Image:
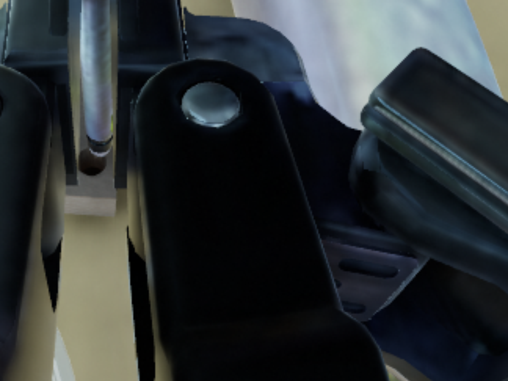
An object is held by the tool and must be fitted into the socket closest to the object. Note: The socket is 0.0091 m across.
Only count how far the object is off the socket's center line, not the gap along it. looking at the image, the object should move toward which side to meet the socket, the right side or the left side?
the left side
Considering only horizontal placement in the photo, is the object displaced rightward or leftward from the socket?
It's displaced rightward.
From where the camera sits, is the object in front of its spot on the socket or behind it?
behind
